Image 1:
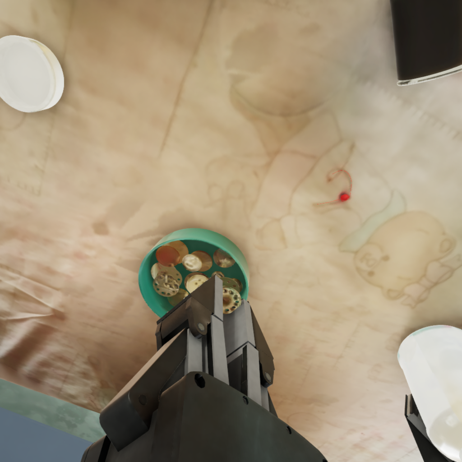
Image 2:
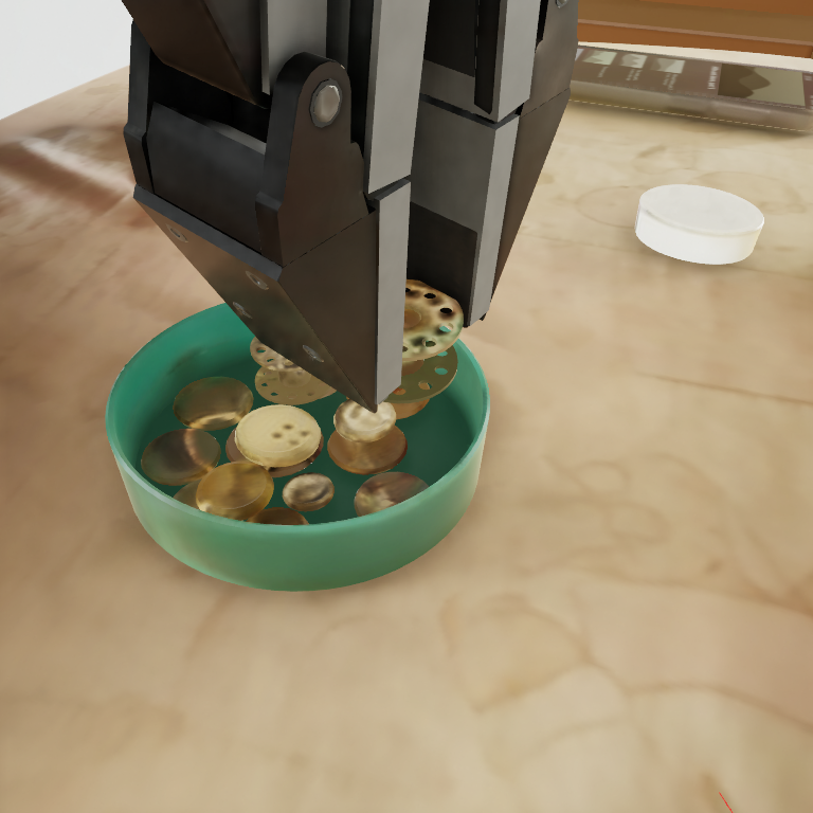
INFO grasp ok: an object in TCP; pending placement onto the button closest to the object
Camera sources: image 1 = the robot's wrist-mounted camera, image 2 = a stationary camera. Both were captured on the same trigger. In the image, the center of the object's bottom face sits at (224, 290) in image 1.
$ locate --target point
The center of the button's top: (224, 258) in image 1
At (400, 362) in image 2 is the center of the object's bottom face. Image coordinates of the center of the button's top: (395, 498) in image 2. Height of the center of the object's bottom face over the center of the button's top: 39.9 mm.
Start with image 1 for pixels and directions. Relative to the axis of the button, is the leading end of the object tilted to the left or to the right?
Left
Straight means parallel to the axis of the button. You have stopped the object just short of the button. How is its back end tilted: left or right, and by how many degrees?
Right, 7.5°
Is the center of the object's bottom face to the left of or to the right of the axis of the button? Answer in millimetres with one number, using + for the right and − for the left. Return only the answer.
+5
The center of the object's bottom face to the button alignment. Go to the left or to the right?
Left
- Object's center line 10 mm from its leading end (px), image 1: (224, 299)
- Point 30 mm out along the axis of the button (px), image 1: (219, 280)
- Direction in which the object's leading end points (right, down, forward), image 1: [-0.03, -0.44, 0.90]
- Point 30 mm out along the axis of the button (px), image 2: (397, 389)
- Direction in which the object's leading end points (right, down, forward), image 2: [-0.04, 0.68, 0.73]
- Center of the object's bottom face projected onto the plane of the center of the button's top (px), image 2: (396, 514)
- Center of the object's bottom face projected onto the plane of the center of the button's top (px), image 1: (230, 259)
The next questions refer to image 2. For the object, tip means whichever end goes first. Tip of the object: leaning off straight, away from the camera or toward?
Away
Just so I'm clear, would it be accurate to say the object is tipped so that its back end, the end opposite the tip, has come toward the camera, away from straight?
Yes
